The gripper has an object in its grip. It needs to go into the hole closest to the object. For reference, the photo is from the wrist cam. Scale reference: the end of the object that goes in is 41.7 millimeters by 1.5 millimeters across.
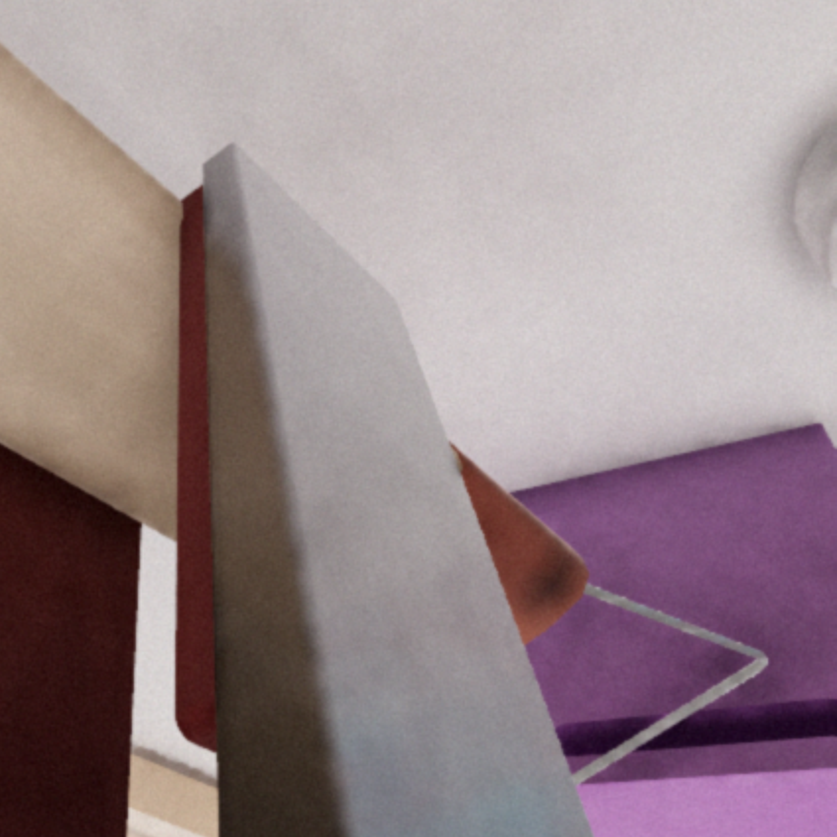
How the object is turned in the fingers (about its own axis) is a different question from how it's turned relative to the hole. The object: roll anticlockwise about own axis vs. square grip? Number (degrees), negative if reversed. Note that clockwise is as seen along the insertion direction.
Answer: +13.1
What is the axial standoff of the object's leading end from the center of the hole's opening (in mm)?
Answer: 8
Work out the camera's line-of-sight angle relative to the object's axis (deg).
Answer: 23.0
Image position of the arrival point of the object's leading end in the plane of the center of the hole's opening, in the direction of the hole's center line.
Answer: x=670, y=756
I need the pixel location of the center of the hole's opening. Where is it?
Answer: x=692, y=728
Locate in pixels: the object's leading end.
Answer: x=654, y=732
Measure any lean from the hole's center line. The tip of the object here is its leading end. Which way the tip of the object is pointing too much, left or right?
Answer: It points too much to the right.
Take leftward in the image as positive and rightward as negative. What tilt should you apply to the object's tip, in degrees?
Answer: 8.9°
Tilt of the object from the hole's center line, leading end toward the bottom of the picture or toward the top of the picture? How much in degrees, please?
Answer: 7.1° up
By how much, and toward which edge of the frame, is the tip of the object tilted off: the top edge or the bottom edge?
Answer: 7.1° toward the top edge
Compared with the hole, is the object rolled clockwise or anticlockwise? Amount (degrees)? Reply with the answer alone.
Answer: 20.3° anticlockwise
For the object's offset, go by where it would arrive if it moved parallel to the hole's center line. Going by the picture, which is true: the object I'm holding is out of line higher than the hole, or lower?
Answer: lower
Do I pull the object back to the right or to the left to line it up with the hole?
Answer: right
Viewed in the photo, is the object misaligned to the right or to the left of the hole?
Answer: Left
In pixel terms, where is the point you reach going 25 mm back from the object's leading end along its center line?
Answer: x=583, y=681
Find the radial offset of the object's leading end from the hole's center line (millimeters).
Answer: 6
